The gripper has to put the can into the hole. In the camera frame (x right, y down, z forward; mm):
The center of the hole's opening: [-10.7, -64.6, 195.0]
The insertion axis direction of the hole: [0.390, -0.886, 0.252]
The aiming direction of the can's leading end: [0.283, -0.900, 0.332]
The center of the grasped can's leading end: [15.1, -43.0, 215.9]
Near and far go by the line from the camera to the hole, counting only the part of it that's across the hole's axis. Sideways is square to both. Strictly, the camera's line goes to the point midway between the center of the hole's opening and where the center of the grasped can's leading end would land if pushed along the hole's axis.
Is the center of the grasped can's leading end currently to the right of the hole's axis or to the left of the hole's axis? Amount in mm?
35 mm right
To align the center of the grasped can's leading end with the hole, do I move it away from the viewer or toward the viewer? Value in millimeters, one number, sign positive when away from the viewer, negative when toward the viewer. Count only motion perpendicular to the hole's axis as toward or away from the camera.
-19
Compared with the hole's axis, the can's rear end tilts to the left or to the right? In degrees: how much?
5.4 deg right
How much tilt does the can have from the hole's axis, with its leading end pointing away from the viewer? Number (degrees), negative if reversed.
5.5
